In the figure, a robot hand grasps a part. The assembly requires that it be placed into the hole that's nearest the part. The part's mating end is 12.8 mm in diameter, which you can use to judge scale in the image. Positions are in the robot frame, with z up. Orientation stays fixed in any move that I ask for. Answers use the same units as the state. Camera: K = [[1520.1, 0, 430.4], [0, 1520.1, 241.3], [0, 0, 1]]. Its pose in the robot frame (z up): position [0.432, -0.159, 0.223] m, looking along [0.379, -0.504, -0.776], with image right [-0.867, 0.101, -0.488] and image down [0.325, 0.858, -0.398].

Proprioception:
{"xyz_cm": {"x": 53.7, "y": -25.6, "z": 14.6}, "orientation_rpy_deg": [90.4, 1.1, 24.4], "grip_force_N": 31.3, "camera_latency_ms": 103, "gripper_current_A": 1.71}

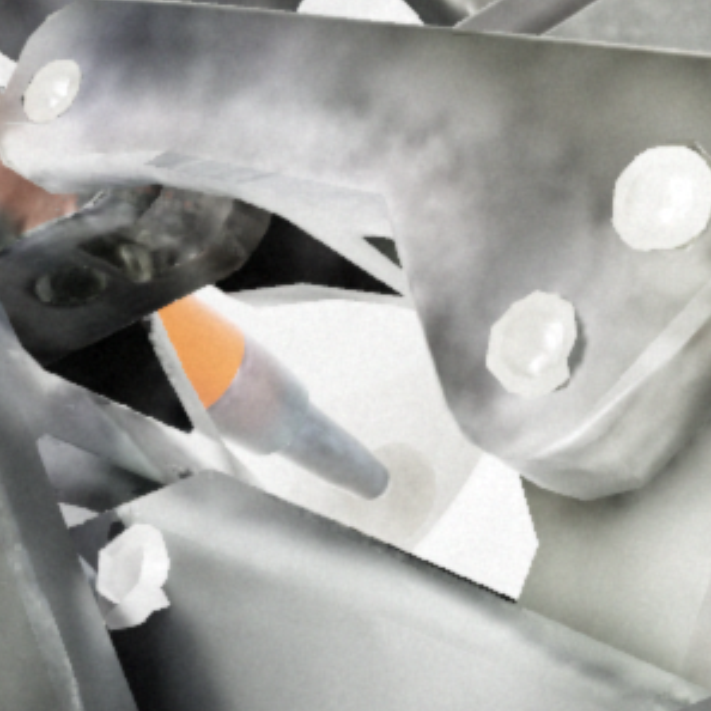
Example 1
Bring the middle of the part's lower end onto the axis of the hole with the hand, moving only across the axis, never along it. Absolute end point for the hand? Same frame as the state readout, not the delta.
{"x": 53.7, "y": -25.6, "z": 14.6}
